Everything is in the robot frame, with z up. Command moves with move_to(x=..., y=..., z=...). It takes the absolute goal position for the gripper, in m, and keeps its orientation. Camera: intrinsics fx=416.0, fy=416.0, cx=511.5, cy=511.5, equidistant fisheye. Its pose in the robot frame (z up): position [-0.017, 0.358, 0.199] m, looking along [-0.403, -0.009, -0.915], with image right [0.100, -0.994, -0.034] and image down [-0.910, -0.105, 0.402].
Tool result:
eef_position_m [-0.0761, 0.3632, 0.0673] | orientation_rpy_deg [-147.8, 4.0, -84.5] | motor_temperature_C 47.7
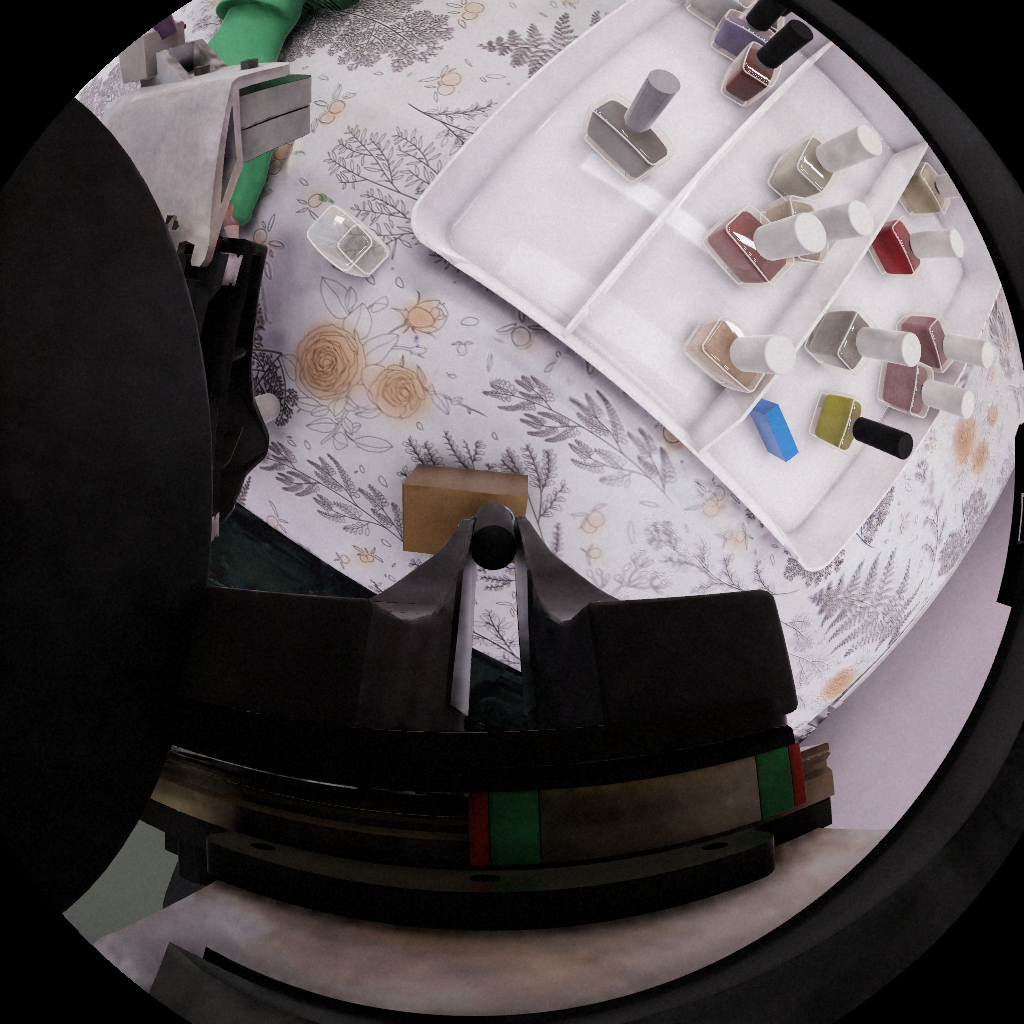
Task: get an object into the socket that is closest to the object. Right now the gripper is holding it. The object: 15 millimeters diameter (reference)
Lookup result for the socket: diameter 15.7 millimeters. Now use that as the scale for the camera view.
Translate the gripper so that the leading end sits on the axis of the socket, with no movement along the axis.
move_to(x=-0.0850, y=0.3623, z=0.0673)
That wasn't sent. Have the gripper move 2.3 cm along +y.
move_to(x=-0.0761, y=0.3862, z=0.0673)
